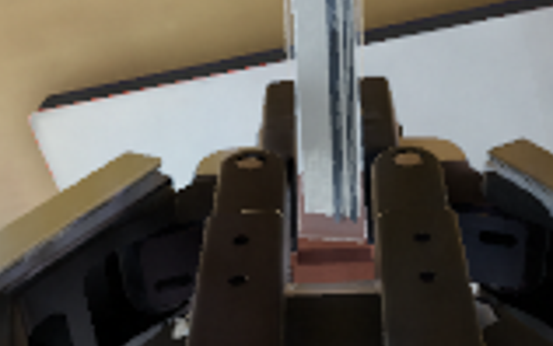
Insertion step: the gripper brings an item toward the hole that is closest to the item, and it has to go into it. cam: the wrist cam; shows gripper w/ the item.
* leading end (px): (332, 236)
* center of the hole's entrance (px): (334, 256)
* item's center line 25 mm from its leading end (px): (328, 140)
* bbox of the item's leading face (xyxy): [297, 230, 368, 243]
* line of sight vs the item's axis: 60°
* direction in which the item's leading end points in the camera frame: [0.05, 0.90, 0.43]
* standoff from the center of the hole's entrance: 4.2 mm
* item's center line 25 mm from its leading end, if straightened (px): (329, 147)
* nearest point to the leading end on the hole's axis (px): (333, 242)
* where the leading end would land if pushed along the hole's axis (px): (333, 250)

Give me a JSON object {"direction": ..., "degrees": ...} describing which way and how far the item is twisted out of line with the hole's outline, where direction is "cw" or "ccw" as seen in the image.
{"direction": "cw", "degrees": 12}

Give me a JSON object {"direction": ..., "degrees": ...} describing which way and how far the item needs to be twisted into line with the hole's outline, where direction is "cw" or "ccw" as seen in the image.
{"direction": "ccw", "degrees": 12}

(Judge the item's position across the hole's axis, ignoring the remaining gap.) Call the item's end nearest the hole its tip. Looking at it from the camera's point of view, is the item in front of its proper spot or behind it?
behind

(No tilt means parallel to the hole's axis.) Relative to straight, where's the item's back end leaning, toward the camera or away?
It's leaning away from the camera.

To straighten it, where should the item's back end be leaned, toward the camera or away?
It should be leaned toward the camera.
